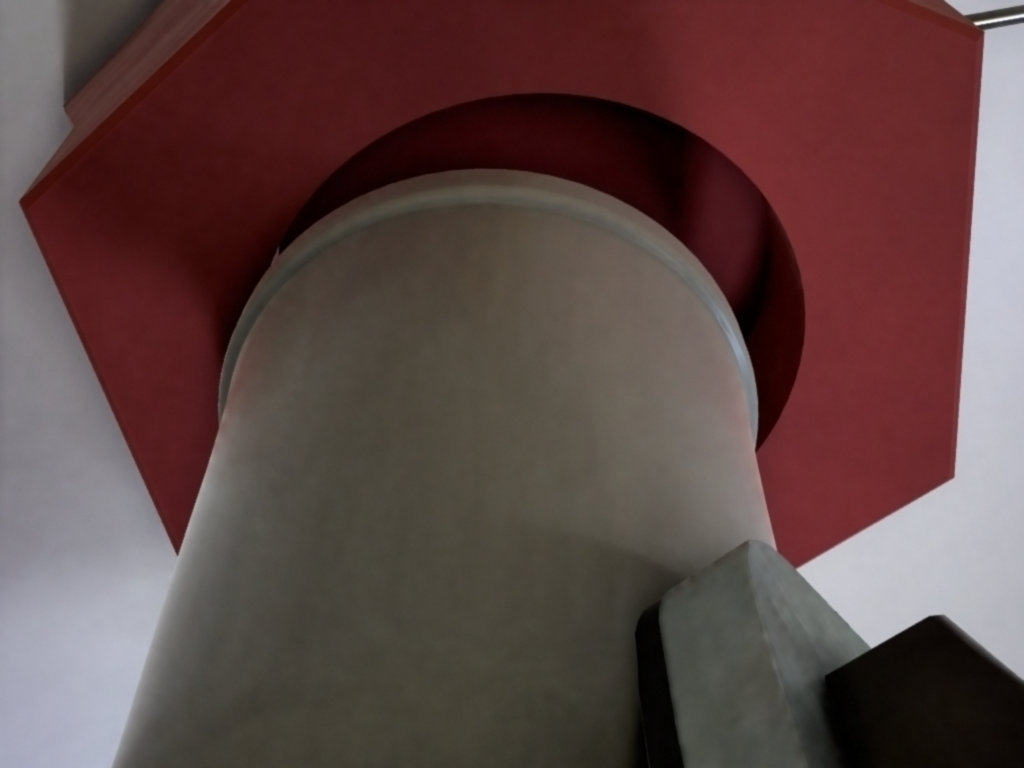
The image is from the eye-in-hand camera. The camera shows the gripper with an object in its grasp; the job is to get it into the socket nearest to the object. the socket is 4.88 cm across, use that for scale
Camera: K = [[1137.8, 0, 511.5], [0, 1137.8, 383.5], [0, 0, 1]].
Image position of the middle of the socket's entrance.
[533, 357]

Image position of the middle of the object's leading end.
[489, 408]

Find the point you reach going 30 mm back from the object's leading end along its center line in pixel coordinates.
[479, 654]

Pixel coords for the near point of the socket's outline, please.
[516, 94]

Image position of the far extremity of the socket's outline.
[547, 558]

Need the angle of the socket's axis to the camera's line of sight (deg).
33°

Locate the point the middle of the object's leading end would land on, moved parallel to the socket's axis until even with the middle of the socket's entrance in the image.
[488, 379]

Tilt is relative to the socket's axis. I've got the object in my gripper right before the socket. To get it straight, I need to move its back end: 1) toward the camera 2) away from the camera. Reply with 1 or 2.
2

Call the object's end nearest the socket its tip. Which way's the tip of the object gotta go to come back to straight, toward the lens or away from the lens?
Toward

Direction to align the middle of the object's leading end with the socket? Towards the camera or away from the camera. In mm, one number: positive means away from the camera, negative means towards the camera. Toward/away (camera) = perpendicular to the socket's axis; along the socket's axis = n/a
-2.0

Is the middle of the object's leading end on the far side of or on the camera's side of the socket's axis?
Far side

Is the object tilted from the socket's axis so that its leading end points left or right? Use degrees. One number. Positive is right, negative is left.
3
